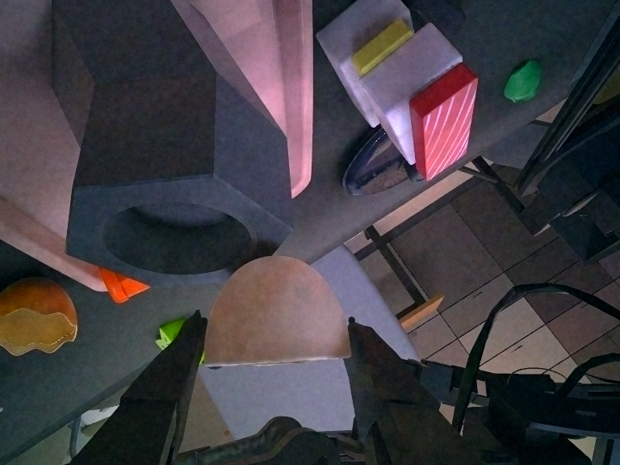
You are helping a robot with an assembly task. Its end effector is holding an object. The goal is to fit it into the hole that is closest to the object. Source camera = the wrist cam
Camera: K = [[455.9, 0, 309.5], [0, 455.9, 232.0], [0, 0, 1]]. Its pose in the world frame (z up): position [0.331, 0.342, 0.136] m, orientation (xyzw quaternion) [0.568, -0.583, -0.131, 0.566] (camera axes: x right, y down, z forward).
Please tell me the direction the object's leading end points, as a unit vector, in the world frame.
[0.25, -0.39, -0.88]
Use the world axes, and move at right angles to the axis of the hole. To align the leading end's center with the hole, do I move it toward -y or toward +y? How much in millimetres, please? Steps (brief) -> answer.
Move to the right ≈ -26.2 mm, along [0.13, -0.88, 0.45]
Move further from the camera ≈ -2.2 mm, along [-0.99, -0.12, 0.06]
y: -26.2 × -0.88 + -2.2 × -0.12 = 23.3 mm
=> 23.3 mm +y
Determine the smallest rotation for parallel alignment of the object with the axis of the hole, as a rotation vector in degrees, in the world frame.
[-3, 13, -7]
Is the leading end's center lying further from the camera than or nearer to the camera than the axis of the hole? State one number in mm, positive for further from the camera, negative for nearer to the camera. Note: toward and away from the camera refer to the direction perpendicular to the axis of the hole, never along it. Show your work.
Leading end at (273, 257), hole at (179, 243)
Gap along the axis ≈ 3.4 mm
Pushed straight in, it lands at (273, 247)
Its miss has a component of 3.8 px further from the camera
Scale that way ≈ 1.76 px/mm
Offset = 3.8 / 1.76 = 2.2 mm
=> 2.2
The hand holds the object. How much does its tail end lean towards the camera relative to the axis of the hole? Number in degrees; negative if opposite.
-15
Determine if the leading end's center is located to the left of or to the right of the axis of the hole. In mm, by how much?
26.2 mm right
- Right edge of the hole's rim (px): (251, 243)
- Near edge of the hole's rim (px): (172, 201)
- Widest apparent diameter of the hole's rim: 149 px
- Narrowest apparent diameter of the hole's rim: 72 px
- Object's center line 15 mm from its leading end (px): (276, 310)
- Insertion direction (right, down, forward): [-0.09, -0.85, 0.51]
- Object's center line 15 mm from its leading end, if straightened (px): (276, 306)
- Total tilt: 15°
